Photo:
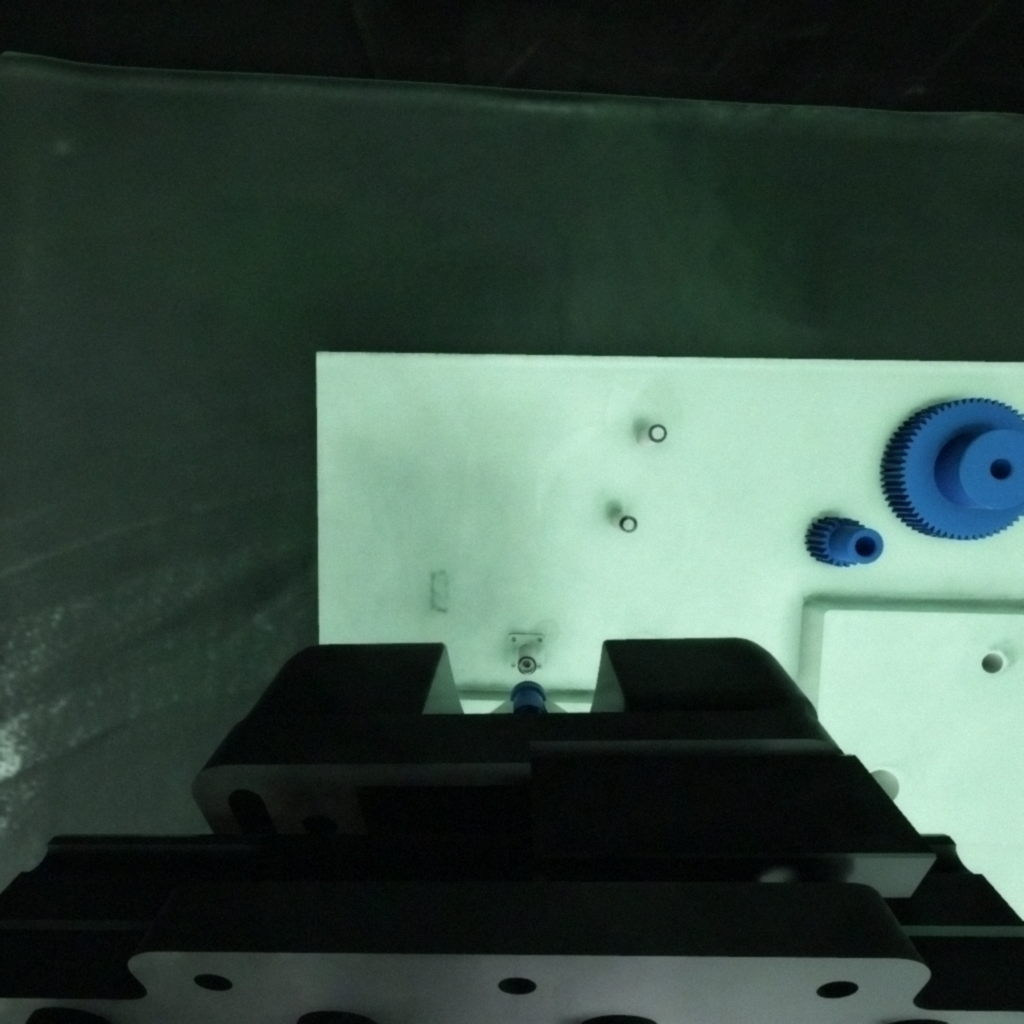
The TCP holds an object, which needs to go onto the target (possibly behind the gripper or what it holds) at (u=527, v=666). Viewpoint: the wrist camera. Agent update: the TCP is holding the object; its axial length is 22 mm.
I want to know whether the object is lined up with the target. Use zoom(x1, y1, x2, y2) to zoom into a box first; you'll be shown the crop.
zoom(500, 630, 600, 730)
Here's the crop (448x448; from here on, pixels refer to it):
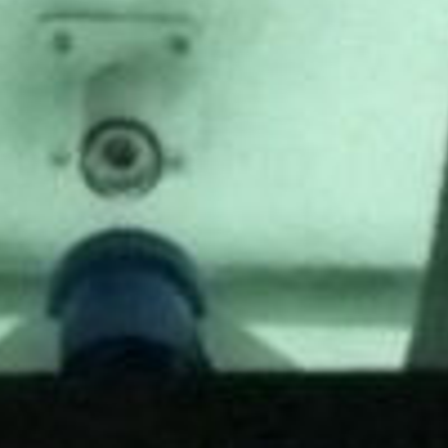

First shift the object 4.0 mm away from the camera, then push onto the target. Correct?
Not yet. That move goes the wrong way. Tilt the object's back end 5 deg toward the camera, pivoting on its leading end. Move the object 4.0 mm toward the camera. Then slide it straight on.

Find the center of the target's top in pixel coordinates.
(121, 162)

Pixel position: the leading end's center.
(126, 298)

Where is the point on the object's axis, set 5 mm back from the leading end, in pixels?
(127, 334)

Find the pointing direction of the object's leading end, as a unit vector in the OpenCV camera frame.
[0.03, -0.15, 0.99]

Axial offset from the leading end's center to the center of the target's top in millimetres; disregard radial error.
18.2 mm

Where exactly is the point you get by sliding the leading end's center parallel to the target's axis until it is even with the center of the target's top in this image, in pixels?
(122, 201)
